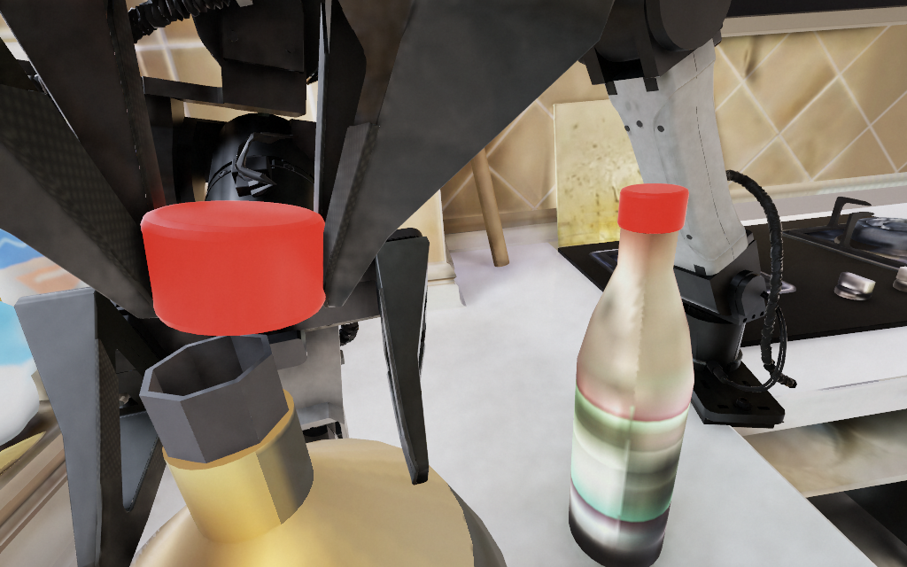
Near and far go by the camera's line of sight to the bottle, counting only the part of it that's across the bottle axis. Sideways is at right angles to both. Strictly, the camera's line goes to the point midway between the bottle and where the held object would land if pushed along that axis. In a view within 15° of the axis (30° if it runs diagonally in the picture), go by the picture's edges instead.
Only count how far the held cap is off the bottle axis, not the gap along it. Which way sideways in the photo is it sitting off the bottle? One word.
right
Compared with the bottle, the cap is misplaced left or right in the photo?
Right
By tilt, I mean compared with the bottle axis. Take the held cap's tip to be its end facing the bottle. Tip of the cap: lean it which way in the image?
Right
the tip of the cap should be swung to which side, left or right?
right
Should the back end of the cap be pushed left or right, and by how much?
Left, 10.2°
